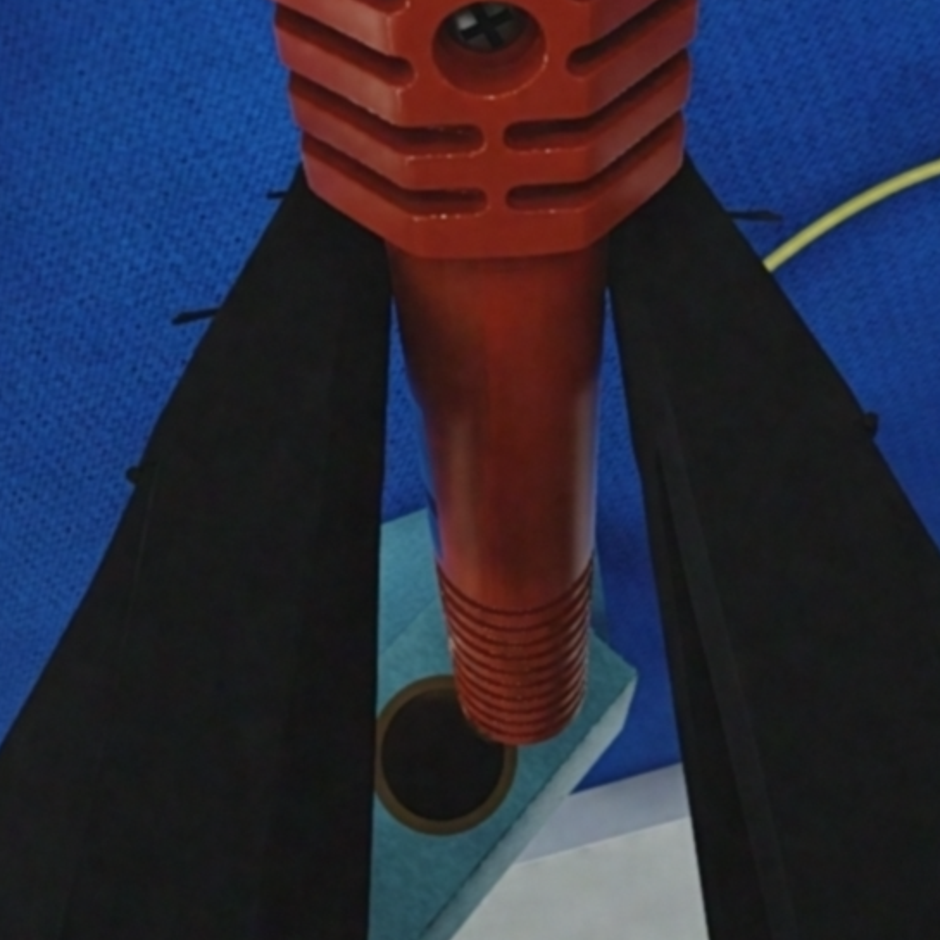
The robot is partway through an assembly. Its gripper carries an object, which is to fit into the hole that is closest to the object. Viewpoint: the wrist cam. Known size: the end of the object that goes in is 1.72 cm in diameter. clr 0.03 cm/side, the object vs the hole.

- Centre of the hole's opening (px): (442, 752)
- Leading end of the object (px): (520, 682)
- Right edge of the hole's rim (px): (504, 751)
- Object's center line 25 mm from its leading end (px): (515, 587)
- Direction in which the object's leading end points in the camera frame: [0.05, 0.69, 0.72]

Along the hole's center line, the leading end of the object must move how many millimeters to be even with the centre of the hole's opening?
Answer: Can't tell exactly from nearly end-on: probably 11 to 29 mm. A side view would help.
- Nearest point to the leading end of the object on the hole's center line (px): (430, 724)
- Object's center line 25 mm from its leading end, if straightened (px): (516, 628)
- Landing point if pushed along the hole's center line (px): (523, 714)

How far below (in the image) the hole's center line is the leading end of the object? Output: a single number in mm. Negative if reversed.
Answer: -5.0

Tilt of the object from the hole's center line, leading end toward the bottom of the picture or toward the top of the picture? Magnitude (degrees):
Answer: 10.9 degrees down

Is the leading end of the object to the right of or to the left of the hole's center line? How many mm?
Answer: 11.8 mm right

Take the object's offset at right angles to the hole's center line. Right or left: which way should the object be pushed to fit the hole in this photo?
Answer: It should be pushed to the left.
